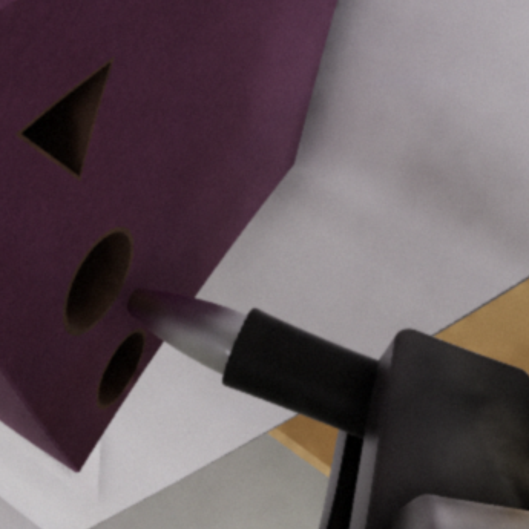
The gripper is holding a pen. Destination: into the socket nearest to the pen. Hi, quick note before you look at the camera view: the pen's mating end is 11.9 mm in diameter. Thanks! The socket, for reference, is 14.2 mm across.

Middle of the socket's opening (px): [99, 281]
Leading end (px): [131, 299]
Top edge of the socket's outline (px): [125, 234]
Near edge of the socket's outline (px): [78, 269]
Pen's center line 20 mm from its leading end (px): [257, 353]
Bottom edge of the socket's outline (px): [75, 330]
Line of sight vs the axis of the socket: 65°
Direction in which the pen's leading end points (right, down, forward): [-0.92, -0.38, -0.11]
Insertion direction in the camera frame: [-0.90, -0.44, -0.01]
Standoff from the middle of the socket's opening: 1.7 mm
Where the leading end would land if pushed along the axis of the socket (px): [122, 294]
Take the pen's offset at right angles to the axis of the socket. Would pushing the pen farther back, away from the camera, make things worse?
Yes
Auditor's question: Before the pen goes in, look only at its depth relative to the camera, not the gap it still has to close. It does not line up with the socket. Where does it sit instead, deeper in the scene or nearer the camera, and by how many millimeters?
Deeper in the scene, 8.9 mm
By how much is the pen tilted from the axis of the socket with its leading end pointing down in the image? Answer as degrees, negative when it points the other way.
5
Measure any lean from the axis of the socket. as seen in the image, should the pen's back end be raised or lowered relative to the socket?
it should be lowered.
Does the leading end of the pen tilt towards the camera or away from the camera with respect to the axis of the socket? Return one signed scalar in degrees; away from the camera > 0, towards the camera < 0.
-5
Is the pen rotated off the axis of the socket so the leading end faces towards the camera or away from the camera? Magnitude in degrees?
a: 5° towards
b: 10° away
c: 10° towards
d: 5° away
a
